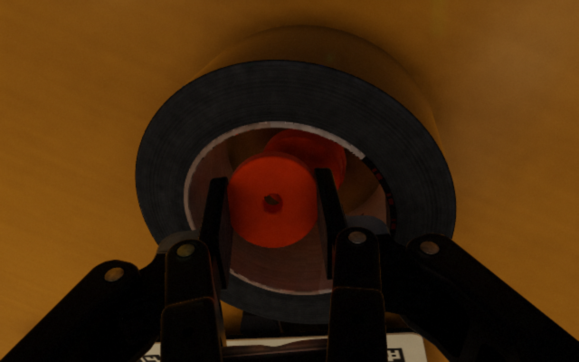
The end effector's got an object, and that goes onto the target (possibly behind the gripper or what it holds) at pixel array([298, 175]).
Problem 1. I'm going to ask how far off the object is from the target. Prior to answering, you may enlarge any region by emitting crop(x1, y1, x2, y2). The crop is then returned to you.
crop(180, 90, 420, 330)
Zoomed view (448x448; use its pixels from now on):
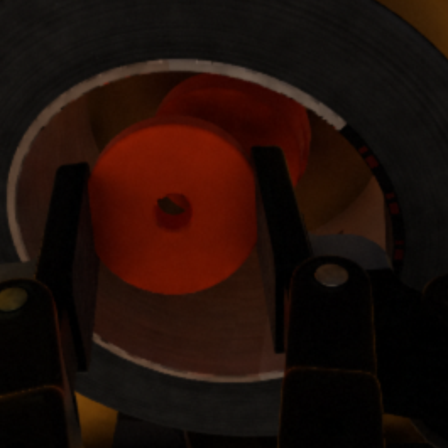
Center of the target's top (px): (221, 160)
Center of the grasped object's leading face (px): (174, 197)
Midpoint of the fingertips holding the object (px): (173, 189)
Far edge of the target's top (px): (200, 219)
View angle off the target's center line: 33°
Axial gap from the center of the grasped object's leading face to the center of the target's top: 16.4 mm
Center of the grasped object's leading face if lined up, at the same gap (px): (209, 201)
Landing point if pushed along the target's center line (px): (189, 157)

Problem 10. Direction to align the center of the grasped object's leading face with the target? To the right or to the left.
Right

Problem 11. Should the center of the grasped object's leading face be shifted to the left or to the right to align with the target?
Right

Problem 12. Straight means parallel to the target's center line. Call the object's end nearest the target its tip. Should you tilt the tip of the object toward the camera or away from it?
toward

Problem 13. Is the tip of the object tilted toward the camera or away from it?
away

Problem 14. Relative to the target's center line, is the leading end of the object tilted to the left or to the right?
Left

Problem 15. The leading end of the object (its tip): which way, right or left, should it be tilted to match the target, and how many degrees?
Right, 6°
